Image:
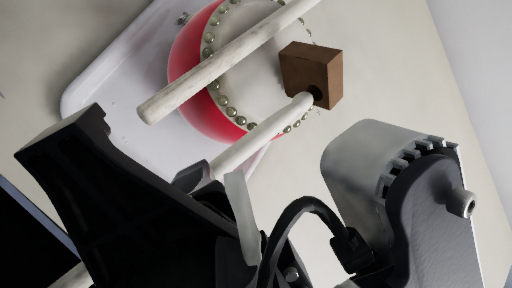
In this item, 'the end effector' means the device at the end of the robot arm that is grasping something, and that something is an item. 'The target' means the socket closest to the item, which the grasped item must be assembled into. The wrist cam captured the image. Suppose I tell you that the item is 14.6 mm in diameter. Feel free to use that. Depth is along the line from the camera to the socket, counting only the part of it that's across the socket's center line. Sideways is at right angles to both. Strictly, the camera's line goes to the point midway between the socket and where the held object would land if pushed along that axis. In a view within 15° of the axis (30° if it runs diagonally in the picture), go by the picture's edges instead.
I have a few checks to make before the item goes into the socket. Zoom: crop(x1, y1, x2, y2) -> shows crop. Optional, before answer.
crop(250, 50, 350, 150)
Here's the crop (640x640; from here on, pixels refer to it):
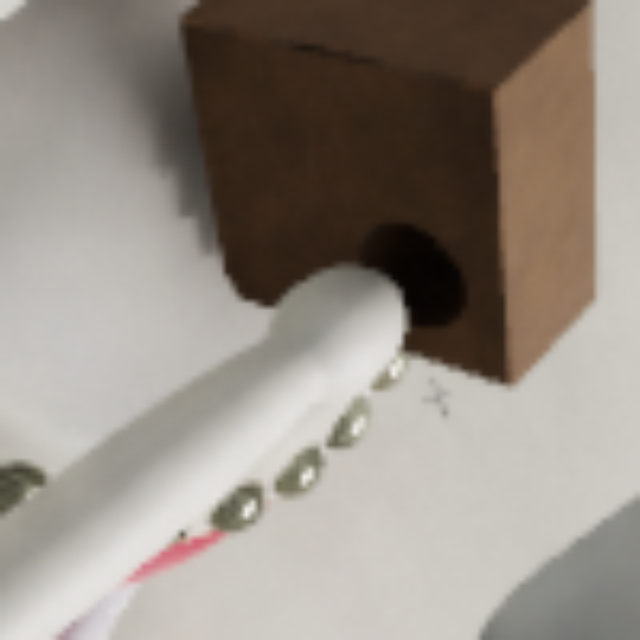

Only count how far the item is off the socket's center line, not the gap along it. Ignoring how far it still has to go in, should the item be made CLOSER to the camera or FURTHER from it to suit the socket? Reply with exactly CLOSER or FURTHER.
CLOSER

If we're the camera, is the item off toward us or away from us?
away from us

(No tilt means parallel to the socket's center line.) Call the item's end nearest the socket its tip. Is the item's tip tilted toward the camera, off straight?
Yes.

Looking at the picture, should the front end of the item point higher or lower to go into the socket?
higher

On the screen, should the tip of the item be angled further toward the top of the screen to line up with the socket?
Yes

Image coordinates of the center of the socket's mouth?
[412, 276]

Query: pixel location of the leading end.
[389, 290]

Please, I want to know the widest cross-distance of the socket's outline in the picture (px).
124

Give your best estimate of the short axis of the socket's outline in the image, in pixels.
83

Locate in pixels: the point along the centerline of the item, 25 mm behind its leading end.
[246, 403]

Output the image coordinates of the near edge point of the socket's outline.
[443, 246]

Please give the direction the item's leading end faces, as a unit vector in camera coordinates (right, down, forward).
[0.74, -0.59, 0.33]

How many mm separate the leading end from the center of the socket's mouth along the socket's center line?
2 mm

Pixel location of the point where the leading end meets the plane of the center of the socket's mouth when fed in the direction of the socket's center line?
[400, 279]

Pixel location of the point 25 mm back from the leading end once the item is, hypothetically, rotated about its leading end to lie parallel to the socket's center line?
[267, 407]
